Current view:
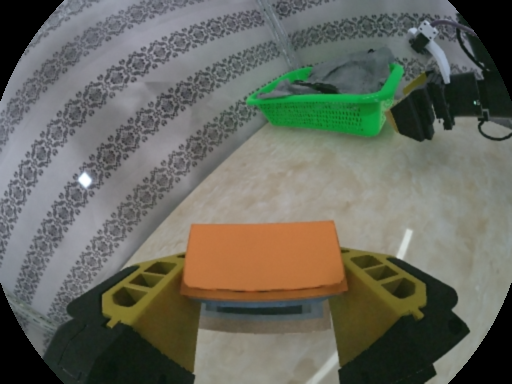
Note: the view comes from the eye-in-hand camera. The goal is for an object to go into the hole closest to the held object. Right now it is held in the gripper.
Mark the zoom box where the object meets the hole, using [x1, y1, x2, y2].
[140, 154, 370, 384]
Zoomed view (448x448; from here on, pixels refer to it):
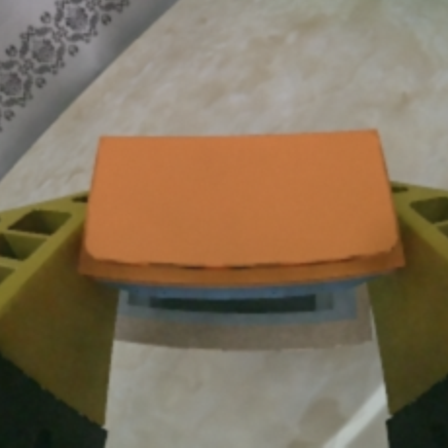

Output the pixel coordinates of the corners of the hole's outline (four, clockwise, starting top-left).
(138,207), (327,209), (334,309), (127,304)

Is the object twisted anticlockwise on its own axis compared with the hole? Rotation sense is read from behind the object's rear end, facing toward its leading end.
yes

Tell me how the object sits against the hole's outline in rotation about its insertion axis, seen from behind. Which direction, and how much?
Counterclockwise, 2 degrees

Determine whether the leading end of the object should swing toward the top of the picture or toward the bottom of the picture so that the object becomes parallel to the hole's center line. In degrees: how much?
1° up

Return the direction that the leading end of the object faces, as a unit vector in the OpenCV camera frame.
[0.04, 0.63, 0.78]

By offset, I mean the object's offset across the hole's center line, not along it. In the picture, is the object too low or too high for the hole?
It's too high in the picture.

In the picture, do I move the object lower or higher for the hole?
Move it lower in the picture.

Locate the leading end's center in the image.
(240,250)

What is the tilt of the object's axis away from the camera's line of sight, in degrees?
11

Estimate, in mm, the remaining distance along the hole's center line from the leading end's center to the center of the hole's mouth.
Hard to tell from nearly end-on: roughly 2 to 16 mm. A side view would help.

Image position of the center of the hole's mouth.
(231,261)

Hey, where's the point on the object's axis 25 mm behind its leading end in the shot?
(240,231)

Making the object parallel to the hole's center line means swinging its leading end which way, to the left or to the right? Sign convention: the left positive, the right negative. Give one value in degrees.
0

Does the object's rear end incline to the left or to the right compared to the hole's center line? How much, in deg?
0°

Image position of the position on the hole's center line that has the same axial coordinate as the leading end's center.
(230,257)

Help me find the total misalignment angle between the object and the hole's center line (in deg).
1
